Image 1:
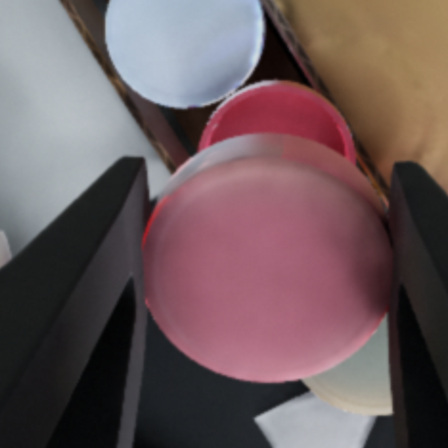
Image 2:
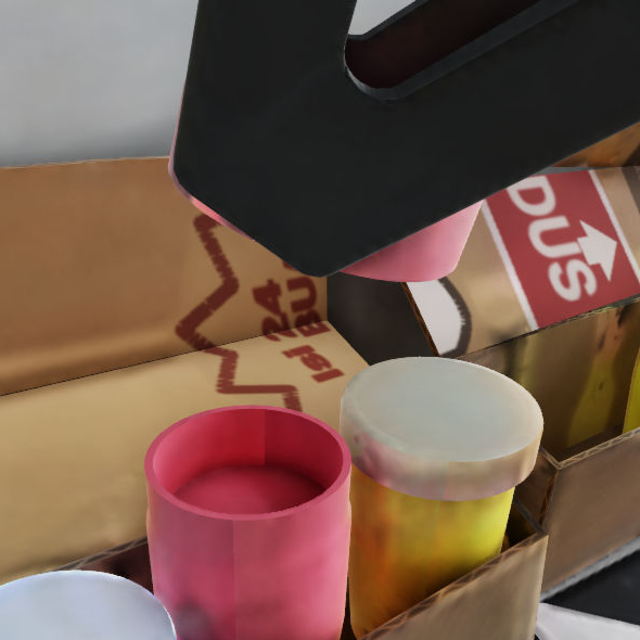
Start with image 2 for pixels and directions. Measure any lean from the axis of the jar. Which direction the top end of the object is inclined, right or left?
It is inclined to the right.
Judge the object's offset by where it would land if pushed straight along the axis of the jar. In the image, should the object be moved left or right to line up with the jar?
Left
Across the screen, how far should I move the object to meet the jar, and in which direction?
7.4 mm to the left
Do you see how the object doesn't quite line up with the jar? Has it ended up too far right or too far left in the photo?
It's ended up too far right.
